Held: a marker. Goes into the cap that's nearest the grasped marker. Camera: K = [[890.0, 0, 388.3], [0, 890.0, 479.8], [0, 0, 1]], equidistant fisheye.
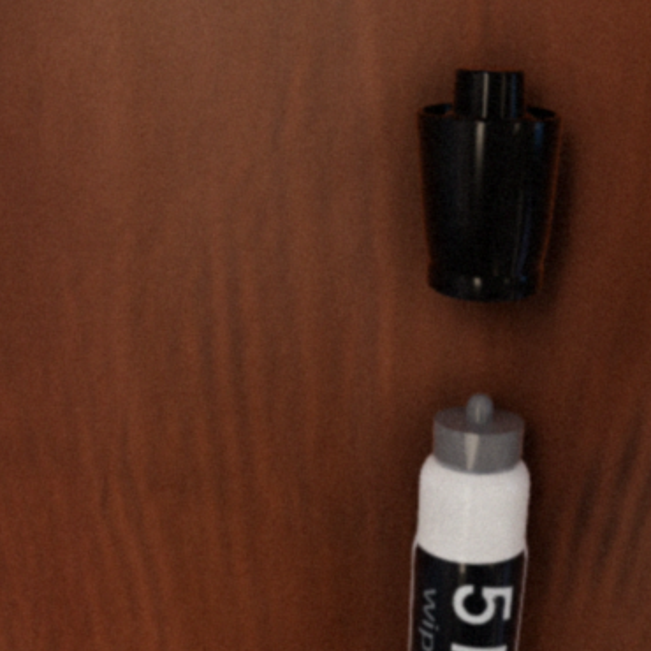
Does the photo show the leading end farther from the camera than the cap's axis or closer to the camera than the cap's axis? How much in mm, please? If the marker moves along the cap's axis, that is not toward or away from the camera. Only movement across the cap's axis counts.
2.2 mm farther

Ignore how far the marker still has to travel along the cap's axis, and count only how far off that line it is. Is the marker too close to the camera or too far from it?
Too far

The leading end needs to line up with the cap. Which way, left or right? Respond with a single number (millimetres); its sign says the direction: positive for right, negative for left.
-0.1

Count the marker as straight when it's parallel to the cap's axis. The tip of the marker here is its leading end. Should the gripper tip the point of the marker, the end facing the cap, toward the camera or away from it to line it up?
Toward the camera

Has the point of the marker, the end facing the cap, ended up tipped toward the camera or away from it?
Away from it

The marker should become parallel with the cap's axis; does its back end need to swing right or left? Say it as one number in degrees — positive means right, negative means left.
1

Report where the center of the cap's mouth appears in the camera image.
(484, 283)

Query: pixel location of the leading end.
(480, 393)

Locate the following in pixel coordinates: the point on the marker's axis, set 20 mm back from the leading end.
(472, 521)

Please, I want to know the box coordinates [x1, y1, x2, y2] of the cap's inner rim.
[432, 268, 535, 301]

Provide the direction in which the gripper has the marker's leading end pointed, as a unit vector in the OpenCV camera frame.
[0.02, -0.92, -0.38]

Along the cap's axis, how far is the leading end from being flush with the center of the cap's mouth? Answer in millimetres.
17.3 mm

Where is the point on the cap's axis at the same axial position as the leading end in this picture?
(479, 400)

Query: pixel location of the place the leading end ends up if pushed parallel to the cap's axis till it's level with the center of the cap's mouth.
(485, 278)
